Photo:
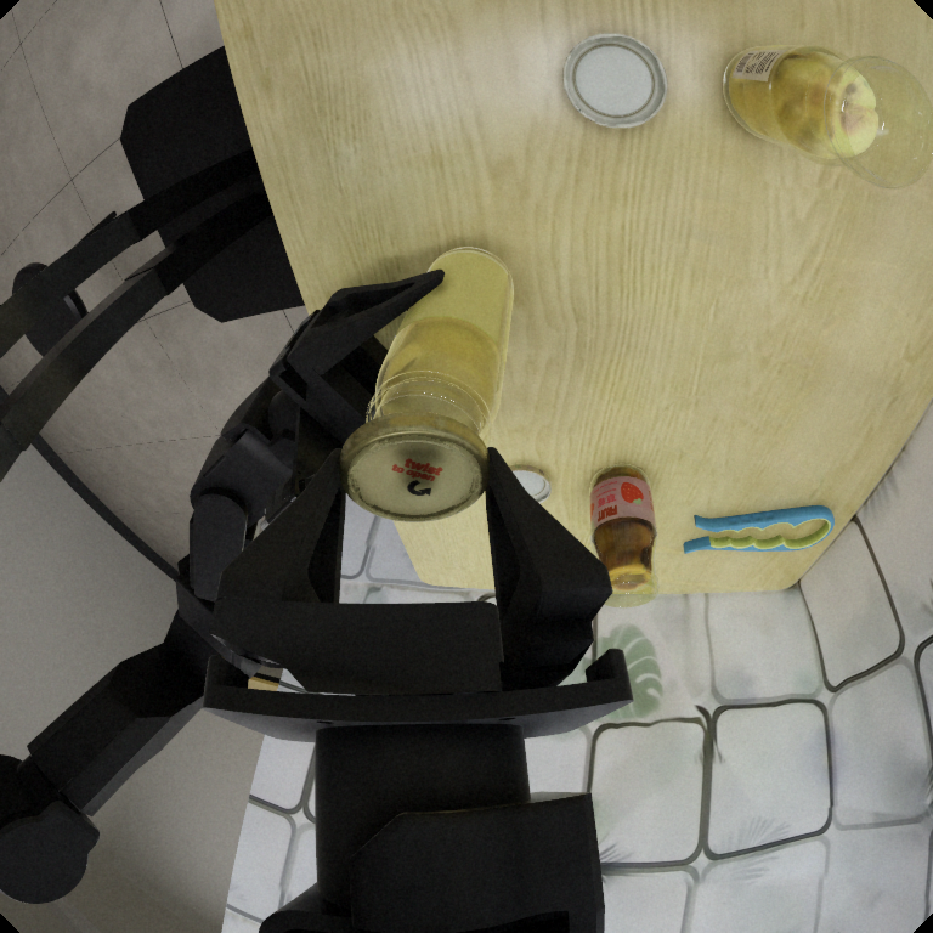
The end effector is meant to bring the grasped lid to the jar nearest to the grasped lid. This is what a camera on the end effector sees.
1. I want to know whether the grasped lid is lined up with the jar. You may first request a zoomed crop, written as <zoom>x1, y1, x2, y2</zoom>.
<zoom>320, 310, 560, 550</zoom>
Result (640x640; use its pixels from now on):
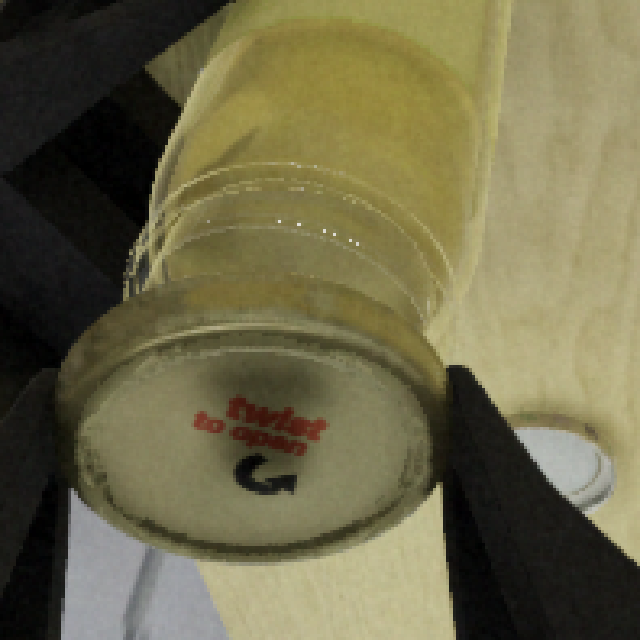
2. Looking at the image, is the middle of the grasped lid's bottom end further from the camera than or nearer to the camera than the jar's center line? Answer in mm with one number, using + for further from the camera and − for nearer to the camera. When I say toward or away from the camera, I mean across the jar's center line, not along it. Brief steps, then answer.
Leading end at (253, 414), jar at (281, 344)
Gap along the axis ≈ 16.3 mm
Pushed straight on, it lands at (276, 332)
Its miss has a component of 10.2 px nearer to the camera
Scale that way ≈ 4.49 px/mm
Offset = 10.2 / 4.49 = 2.3 mm
So: -2.3
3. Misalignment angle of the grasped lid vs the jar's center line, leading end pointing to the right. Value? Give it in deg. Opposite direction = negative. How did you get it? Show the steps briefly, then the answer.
Leading end at (253, 414)
10 mm back along its center line: (253, 470)
If it were straight, that would be at (238, 469)
The difference has a component of 14.6 px to the right
At about 7.36 px/mm, that's 14.6 / 7.36 = 2.0 mm
Its rear end leans asin(2.0 / 10) = 12° that way, so its leading end points to the left
So: -12
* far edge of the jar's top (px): (253, 442)
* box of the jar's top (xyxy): [122, 216, 447, 450]
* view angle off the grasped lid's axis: 49°
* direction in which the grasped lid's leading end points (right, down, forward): [-0.07, -0.76, 0.64]
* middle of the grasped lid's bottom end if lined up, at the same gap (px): (258, 425)
